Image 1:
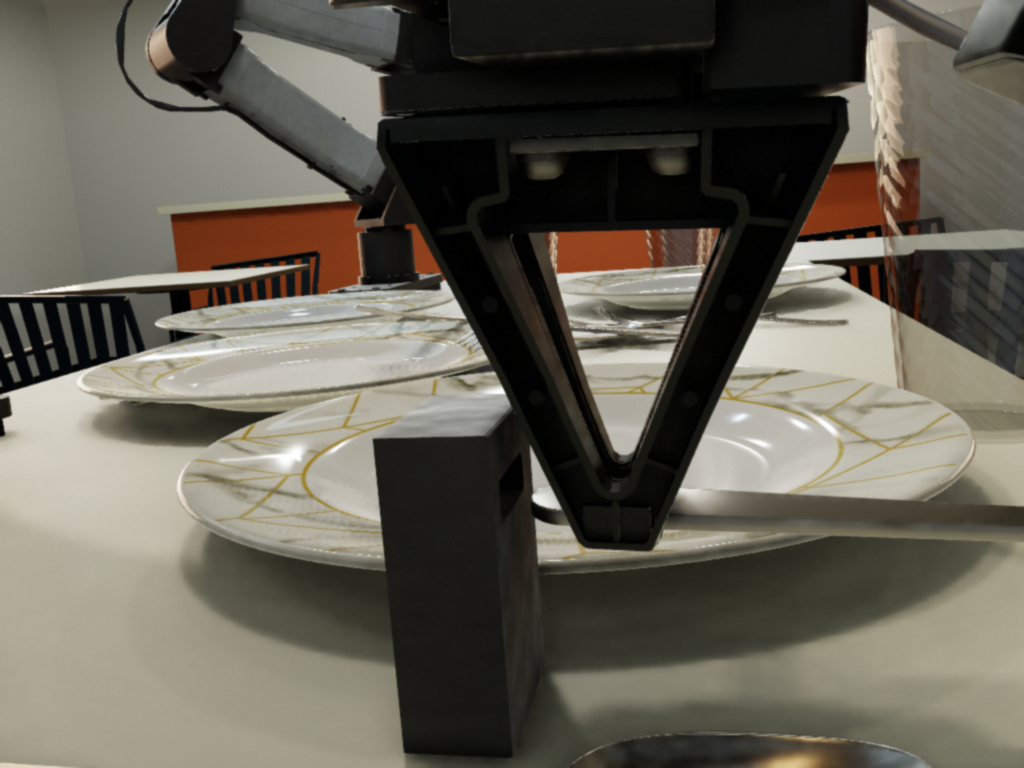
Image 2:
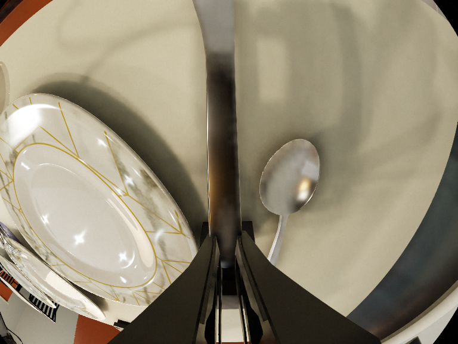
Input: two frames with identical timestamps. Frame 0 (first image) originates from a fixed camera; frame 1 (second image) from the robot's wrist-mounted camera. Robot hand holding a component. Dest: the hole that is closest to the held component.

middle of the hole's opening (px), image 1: (512, 485)
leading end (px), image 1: (531, 501)
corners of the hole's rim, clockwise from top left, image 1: (521, 449), (524, 489), (501, 525), (498, 481)
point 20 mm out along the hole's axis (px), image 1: (618, 484)
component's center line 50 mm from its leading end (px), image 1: (806, 513)
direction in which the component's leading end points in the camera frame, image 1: [-0.98, -0.02, 0.19]
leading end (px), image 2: (227, 266)
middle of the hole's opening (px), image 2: (230, 274)
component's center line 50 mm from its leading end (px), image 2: (223, 190)
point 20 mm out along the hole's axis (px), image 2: (229, 253)
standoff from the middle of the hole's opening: 0.0031 m
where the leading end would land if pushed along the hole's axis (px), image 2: (227, 269)
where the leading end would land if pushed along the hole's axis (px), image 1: (515, 502)
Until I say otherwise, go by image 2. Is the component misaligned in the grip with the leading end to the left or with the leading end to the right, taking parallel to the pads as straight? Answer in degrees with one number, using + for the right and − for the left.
+0.4
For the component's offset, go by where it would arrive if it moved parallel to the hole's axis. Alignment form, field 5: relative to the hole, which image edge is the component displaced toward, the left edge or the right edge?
Left edge
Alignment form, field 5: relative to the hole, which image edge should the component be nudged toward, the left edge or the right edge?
Right edge
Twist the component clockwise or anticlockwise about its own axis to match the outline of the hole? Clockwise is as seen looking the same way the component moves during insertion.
clockwise
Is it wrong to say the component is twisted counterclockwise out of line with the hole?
No
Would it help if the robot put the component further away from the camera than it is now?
No
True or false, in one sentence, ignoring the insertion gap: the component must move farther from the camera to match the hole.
False, it must not move farther from the camera.
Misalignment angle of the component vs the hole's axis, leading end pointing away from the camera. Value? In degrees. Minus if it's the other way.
-3.0
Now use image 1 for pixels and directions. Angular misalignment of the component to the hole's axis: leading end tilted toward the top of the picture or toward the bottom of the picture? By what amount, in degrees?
up, 2.8°
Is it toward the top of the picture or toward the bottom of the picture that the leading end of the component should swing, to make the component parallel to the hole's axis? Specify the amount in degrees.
down, 2.8°
